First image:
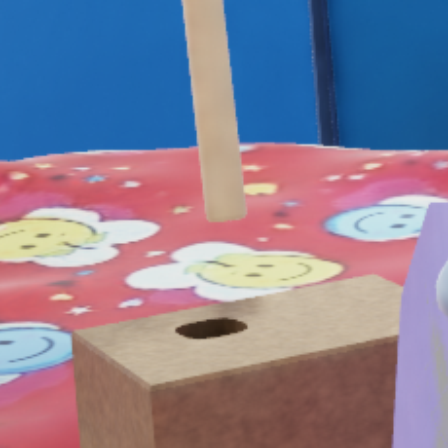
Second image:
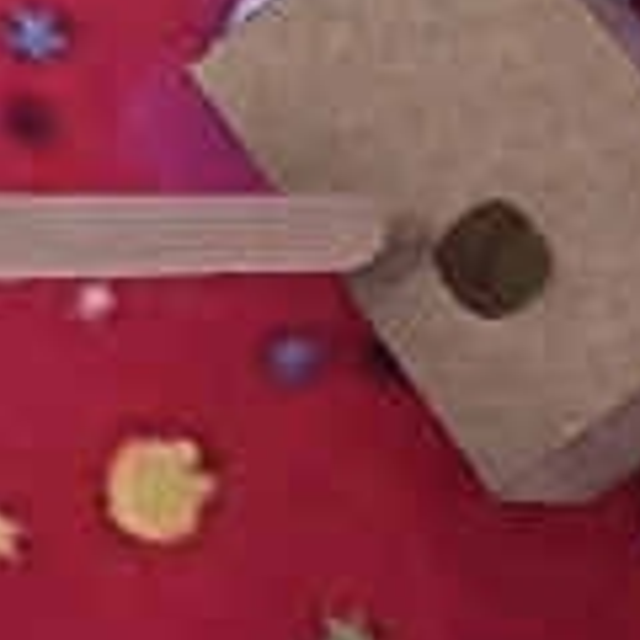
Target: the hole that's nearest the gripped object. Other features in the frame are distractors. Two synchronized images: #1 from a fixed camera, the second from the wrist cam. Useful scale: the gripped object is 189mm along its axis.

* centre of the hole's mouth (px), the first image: x=211, y=328
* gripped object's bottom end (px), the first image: x=227, y=220
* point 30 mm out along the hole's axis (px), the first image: x=191, y=79
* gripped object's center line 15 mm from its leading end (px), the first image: x=213, y=98
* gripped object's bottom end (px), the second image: x=357, y=232
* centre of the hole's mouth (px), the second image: x=492, y=259
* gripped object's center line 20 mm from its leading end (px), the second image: x=210, y=234
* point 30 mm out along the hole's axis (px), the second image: x=371, y=223
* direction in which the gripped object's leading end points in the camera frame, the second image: [0.65, 0.08, 0.75]
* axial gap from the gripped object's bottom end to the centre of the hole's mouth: 11 mm
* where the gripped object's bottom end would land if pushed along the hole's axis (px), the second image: x=404, y=245
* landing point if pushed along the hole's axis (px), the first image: x=234, y=312
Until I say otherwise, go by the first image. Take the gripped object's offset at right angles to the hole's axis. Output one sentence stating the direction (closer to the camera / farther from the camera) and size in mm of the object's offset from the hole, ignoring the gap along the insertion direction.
The object is 6 mm farther from the camera.
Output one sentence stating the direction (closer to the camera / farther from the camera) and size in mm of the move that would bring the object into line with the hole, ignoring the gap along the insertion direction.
Move it 6 mm closer to the camera.
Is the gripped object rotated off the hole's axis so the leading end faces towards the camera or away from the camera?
towards
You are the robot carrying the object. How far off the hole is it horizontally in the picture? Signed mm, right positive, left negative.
+3 mm
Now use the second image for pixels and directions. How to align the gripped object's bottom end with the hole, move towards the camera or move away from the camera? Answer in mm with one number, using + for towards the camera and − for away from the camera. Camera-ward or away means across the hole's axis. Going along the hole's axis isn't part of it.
+7
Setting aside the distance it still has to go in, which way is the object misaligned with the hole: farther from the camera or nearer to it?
Farther
